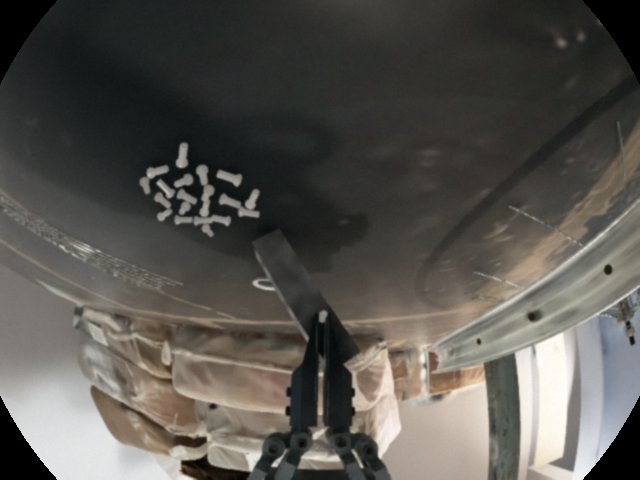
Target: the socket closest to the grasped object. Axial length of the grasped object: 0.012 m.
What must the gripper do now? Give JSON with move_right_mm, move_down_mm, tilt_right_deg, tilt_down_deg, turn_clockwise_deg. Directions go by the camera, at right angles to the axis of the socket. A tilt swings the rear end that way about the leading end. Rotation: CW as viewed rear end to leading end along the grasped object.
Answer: {"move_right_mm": -2.5, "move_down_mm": 1.1, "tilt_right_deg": 1, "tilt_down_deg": -1, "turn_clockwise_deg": 0}
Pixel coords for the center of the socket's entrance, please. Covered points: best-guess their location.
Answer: [316, 320]
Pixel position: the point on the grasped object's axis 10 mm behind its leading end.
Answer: [323, 314]
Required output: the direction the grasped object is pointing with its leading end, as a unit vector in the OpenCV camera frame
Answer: [-0.09, 0.46, 0.88]
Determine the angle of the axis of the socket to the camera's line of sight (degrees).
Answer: 11 degrees
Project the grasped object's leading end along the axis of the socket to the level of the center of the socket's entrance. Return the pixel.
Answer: [320, 318]
